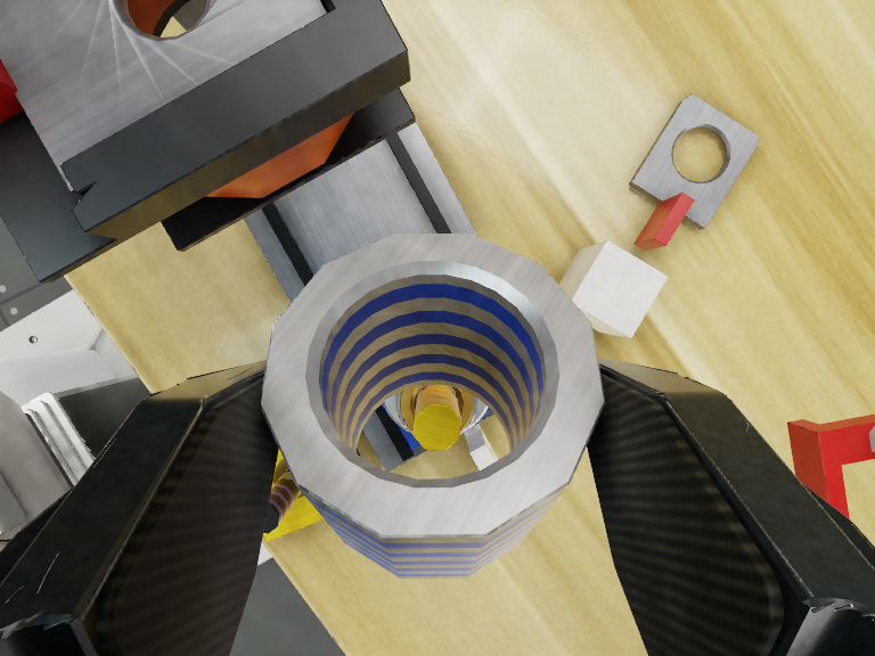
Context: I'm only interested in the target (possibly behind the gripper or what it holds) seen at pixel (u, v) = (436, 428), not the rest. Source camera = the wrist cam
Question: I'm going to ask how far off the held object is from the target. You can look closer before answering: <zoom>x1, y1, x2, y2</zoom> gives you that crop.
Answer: <zoom>130, 206, 580, 656</zoom>
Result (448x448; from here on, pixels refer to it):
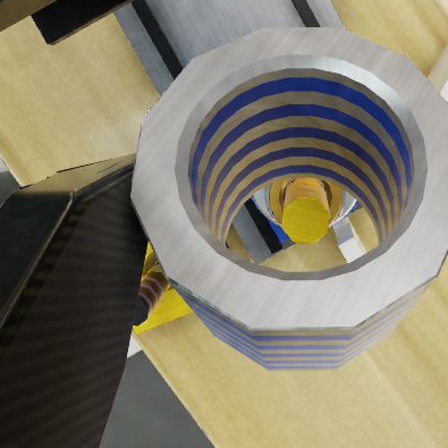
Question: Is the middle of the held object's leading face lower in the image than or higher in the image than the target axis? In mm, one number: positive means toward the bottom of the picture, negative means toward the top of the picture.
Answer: +1.9
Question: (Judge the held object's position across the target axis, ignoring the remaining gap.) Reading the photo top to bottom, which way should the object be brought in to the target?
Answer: Toward the top
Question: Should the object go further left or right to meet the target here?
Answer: right
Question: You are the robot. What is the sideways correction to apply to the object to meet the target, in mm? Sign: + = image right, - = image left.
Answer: +0.8 mm
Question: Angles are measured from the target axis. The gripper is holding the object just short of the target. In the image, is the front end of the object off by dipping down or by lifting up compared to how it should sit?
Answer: down
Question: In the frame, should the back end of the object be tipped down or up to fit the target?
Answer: down
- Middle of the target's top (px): [305, 221]
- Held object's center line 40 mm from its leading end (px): [301, 167]
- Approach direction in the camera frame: [0.00, -0.05, 1.00]
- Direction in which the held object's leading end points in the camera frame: [-0.01, 0.51, 0.86]
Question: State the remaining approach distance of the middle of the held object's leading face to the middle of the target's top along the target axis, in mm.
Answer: Can't tell exactly when looking along the axis: about 6 to 20 mm. A side view would settle it.
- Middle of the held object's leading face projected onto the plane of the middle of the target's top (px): [302, 228]
